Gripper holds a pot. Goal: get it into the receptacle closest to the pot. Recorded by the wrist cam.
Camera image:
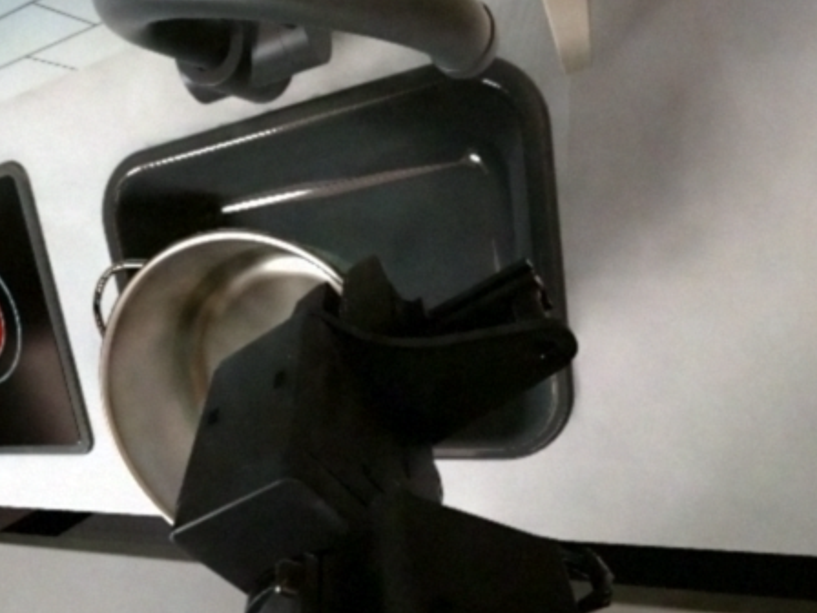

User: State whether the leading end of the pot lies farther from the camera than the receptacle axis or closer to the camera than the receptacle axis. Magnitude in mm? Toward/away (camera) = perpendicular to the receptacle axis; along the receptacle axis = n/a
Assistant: closer, 8.2 mm
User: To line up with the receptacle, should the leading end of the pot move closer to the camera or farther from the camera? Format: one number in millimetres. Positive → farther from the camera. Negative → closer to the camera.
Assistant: 8.2
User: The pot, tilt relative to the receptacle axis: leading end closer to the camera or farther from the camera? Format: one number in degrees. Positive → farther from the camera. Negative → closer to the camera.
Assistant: 4
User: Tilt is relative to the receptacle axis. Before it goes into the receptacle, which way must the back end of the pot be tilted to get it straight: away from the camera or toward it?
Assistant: The back end must be tilted 4° away from the camera.
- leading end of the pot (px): (294, 372)
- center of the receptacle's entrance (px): (302, 296)
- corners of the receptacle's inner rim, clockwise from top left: (101, 178), (522, 59), (558, 445), (161, 447)
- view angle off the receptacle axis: 27°
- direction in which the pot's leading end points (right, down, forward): [0.37, -0.21, 0.90]
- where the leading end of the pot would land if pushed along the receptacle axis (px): (340, 346)
